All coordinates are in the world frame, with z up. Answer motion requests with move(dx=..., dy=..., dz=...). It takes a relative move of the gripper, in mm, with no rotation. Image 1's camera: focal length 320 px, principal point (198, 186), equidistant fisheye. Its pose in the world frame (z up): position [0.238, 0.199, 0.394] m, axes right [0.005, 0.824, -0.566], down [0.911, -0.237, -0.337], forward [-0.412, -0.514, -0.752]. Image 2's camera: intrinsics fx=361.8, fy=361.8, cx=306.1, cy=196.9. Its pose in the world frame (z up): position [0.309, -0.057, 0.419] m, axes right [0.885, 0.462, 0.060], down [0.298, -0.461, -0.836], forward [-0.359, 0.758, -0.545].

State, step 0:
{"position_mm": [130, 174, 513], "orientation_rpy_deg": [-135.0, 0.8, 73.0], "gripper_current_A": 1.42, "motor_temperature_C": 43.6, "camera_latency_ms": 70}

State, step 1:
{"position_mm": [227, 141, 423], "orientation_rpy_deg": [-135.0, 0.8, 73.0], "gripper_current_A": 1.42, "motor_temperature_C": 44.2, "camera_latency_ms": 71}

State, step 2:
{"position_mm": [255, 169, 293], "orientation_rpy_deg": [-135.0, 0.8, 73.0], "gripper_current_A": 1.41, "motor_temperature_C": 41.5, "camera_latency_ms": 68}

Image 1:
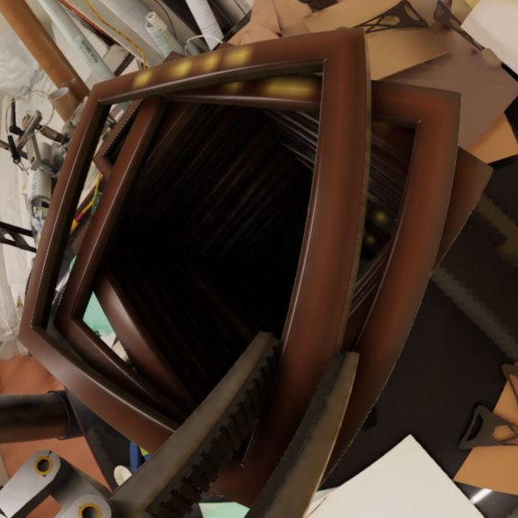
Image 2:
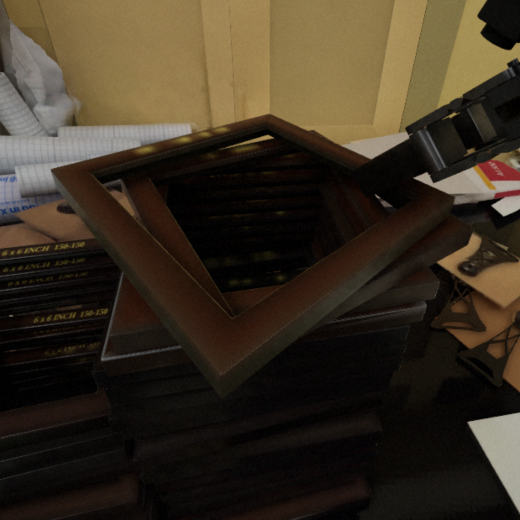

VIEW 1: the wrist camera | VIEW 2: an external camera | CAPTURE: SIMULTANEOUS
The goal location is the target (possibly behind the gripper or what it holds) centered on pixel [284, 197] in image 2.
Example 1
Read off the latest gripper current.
1.41 A
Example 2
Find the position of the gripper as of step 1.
[227, 141, 423]
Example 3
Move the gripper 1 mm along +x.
move(dx=1, dy=0, dz=0)
